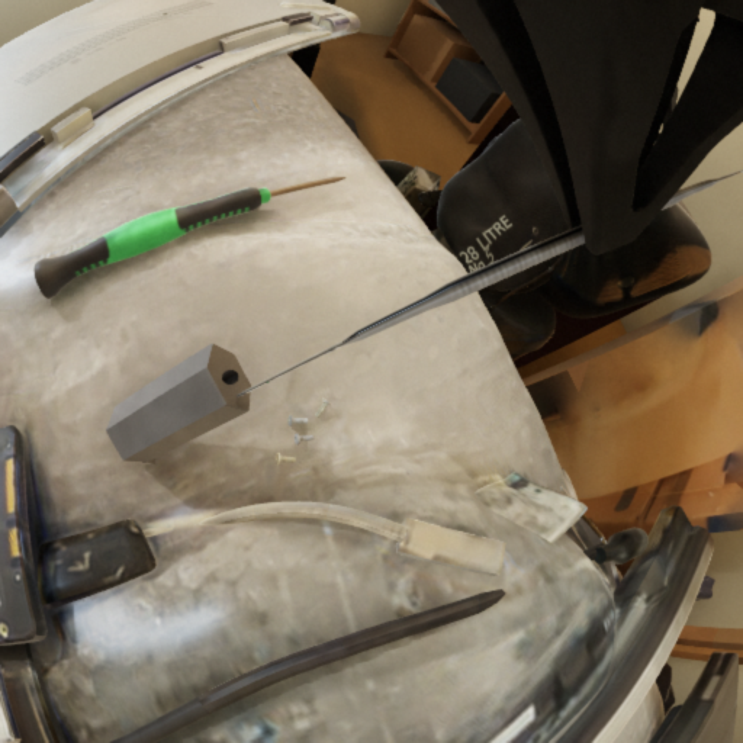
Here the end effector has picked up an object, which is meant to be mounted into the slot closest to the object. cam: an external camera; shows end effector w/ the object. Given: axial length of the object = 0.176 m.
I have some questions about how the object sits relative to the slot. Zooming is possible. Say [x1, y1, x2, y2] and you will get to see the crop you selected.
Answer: [200, 330, 350, 480]
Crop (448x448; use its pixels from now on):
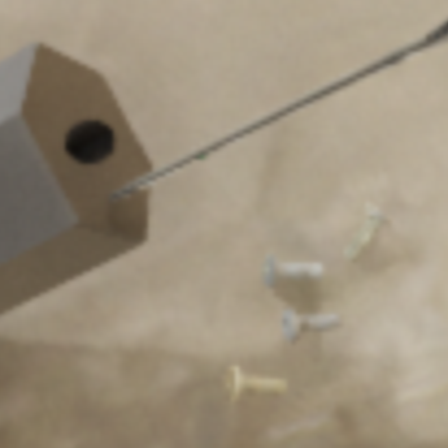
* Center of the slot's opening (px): (91, 141)
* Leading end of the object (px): (113, 197)
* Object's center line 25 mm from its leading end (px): (386, 60)
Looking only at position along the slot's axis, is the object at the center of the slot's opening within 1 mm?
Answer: Yes
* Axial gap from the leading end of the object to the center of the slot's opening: 0.5 mm
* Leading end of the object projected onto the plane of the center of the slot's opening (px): (108, 199)
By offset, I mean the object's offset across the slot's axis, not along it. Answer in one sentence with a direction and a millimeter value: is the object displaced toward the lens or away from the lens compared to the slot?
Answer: It is displaced 2.1 mm toward the lens.
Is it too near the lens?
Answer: Yes
